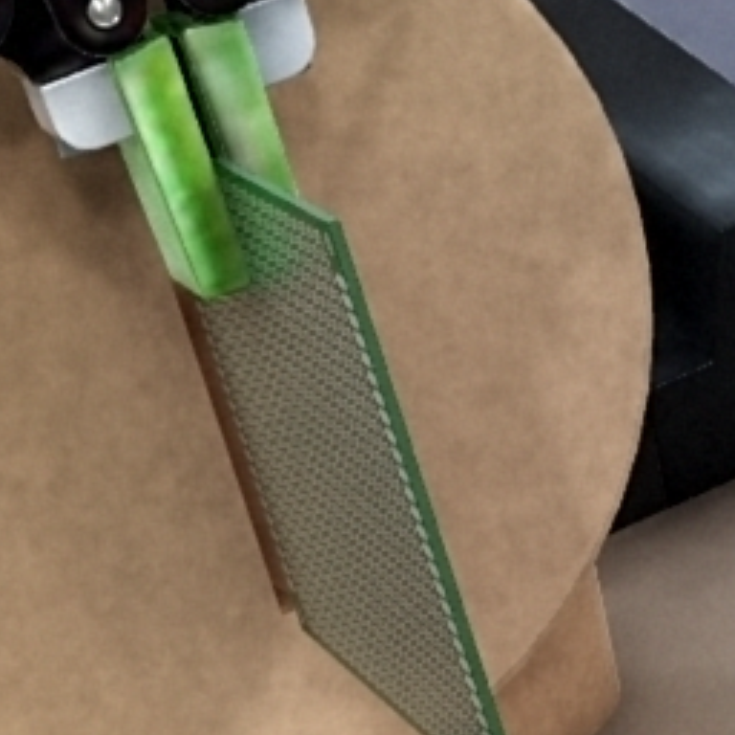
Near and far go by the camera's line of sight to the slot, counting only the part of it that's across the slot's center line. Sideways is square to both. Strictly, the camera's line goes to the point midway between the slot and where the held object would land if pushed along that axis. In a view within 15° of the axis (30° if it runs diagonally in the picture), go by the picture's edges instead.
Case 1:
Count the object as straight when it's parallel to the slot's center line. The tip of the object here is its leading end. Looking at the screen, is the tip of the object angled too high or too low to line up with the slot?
Too high
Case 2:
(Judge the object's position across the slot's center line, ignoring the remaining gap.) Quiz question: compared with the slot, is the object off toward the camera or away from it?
Away from it
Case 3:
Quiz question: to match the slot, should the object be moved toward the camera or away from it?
Toward it
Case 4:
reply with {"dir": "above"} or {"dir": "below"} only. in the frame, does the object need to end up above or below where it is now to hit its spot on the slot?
{"dir": "above"}
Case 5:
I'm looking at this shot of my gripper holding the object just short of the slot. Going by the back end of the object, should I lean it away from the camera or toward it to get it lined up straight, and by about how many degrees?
Away from the camera, 7°
